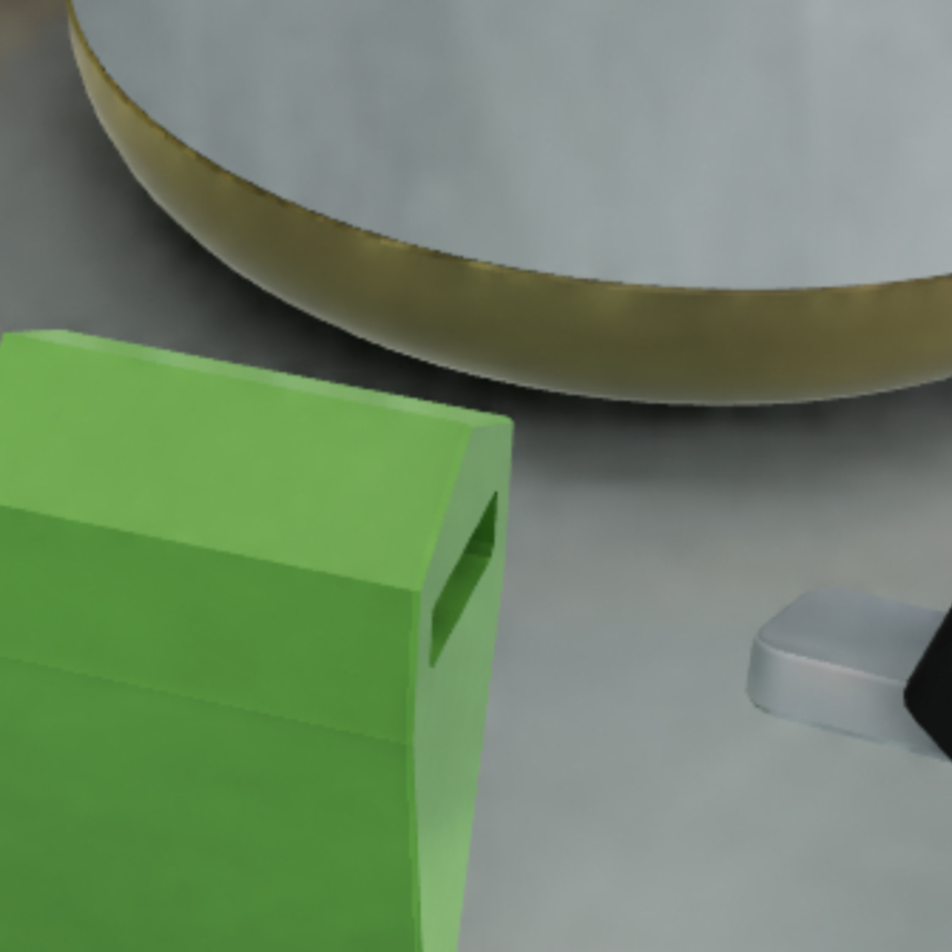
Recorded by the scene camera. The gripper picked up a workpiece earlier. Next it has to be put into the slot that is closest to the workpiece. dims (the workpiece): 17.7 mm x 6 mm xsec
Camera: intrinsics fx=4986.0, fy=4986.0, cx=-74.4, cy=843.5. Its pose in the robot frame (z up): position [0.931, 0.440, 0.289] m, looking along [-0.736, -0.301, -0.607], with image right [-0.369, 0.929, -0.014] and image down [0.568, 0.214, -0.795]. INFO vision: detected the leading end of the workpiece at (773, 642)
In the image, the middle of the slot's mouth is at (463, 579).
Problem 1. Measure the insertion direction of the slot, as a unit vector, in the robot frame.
[0.00, -1.00, 0.00]
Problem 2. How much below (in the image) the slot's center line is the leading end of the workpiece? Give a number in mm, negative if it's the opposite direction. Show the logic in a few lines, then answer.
Leading end at (773, 642), slot at (463, 579)
Gap along the axis ≈ 25.9 mm
Pushed straight in, it lands at (463, 578)
Its miss has a component of 1.1 px up in the image
Scale that way ≈ 12.22 px/mm
Offset = 1.1 / 12.22 = 0.1 mm
Answer: -0.1
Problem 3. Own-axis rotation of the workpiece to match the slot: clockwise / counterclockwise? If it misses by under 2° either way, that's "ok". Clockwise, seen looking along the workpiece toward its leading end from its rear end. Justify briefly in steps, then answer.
Across its leading end, its midline runs from (768, 677) to (778, 607)
Matched to the slot, that would run from (771, 672) to (774, 611)
So it's rolled about 16° clockwise
Answer: Counterclockwise
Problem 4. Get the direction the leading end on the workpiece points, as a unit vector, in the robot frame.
[-0.13, -0.99, -0.05]
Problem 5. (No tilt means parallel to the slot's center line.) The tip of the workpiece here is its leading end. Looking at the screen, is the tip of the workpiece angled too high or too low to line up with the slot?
Too high
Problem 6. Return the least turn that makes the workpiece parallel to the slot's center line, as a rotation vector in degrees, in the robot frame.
[-3, 0, 8]
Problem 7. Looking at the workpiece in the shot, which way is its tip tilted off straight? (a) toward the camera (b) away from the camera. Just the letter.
b
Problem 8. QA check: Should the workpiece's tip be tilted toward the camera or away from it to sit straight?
The tip should be tilted 8° toward the camera.
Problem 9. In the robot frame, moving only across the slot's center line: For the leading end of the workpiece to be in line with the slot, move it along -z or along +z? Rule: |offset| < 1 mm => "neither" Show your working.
Move down in the image ≈ 0.1 mm, along [0.57, 0.00, -0.82]
Move farther from the camera ≈ 0.2 mm, along [-0.82, 0.00, -0.57]
z: 0.1 × -0.82 + 0.2 × -0.57 = -0.2 mm
Answer: neither
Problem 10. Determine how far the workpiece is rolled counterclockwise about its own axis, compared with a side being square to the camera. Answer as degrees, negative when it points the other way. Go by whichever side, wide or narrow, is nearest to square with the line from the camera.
21
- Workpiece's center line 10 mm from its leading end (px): (891, 672)
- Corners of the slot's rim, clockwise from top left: (497, 486), (493, 552), (429, 674), (432, 608)
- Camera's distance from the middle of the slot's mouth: 41.2 cm
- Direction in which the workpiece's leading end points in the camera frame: [-0.87, -0.25, 0.42]
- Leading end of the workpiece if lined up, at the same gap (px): (773, 643)
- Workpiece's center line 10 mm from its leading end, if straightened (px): (896, 667)
